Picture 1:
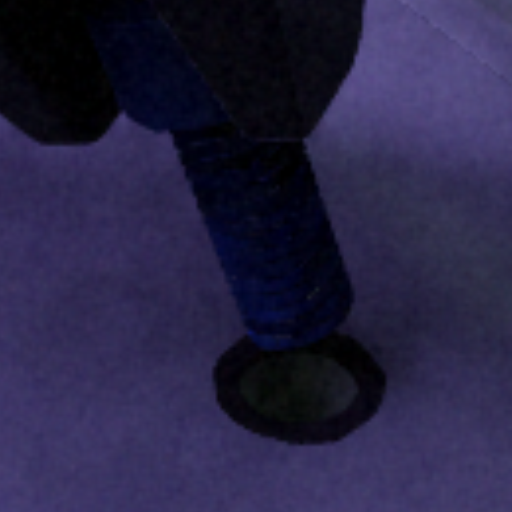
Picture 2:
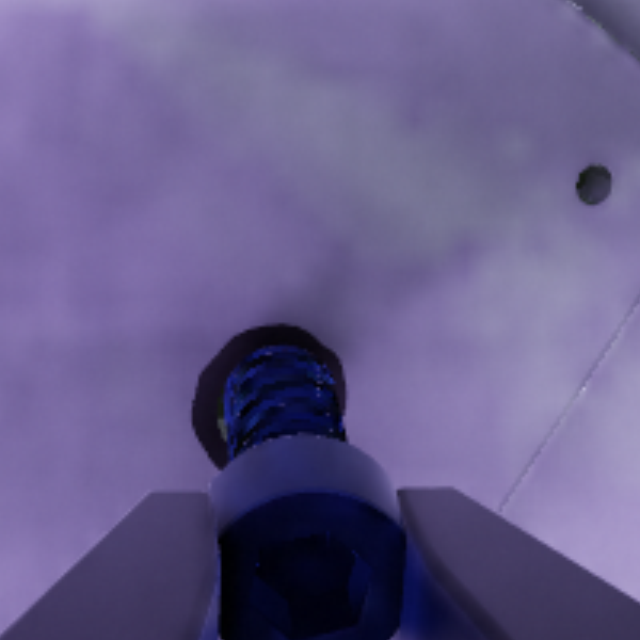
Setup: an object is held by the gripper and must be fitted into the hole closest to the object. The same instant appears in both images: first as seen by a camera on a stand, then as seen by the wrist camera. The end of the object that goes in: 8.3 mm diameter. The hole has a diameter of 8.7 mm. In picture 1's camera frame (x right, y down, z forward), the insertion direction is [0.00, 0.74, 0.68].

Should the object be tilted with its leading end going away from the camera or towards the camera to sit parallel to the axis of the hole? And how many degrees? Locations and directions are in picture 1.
Away, 1°

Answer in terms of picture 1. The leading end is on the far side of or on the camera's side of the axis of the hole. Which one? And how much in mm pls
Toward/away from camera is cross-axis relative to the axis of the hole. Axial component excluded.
Far side, 2.7 mm

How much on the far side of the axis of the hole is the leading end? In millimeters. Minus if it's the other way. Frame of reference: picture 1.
2.7

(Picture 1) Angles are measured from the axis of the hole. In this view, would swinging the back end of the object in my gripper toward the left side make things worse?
Yes

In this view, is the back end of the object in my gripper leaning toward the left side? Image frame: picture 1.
Yes

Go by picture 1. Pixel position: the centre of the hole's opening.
(298, 381)

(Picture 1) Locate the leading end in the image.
(300, 312)

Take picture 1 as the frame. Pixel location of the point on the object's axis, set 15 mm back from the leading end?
(238, 142)

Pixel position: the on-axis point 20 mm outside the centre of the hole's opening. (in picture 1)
(307, 153)

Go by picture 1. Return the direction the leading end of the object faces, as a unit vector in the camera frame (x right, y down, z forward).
[0.30, 0.73, 0.61]

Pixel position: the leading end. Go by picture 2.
(278, 393)

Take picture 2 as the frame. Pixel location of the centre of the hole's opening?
(270, 405)

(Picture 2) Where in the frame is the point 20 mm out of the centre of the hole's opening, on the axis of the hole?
(376, 500)

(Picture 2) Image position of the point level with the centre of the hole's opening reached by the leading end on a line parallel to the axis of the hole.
(258, 375)

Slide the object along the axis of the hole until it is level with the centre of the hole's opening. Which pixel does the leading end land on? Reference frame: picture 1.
(298, 357)
